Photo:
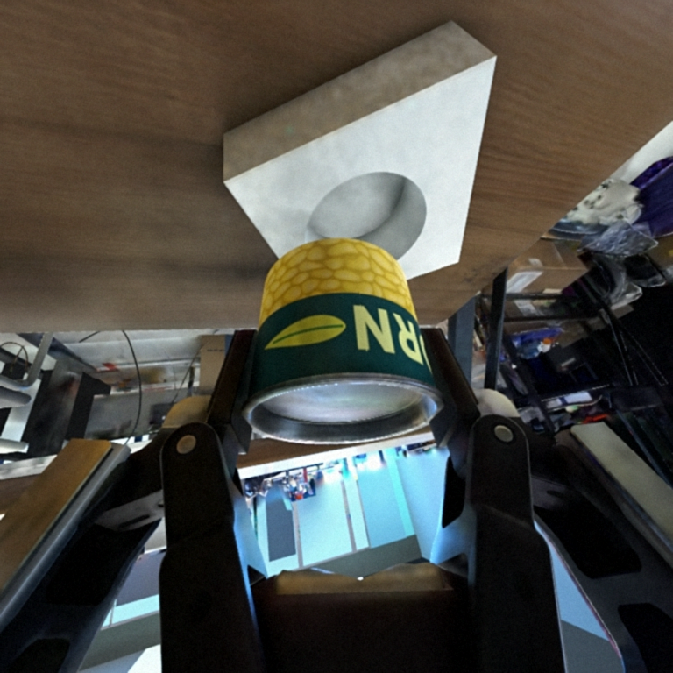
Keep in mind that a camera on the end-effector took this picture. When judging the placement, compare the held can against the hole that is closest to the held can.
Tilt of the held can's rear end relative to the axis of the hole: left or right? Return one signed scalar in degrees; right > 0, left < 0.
-7

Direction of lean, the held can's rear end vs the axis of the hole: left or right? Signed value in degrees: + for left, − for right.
7

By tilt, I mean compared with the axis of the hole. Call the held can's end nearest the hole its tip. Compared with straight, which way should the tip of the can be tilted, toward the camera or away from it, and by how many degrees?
Toward the camera, 8°

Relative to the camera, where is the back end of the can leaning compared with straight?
Toward the camera

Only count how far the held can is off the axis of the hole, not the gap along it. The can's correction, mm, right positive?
23 mm

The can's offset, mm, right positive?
-23 mm
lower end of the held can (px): (335, 297)
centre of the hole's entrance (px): (365, 234)
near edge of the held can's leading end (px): (313, 240)
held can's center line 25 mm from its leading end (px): (338, 343)
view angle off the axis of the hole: 44 degrees
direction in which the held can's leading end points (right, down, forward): [-0.04, -0.83, 0.56]
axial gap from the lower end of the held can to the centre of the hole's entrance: 36 mm
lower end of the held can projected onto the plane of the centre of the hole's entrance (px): (322, 242)
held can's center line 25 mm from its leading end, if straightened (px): (347, 346)
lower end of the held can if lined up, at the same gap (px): (385, 288)
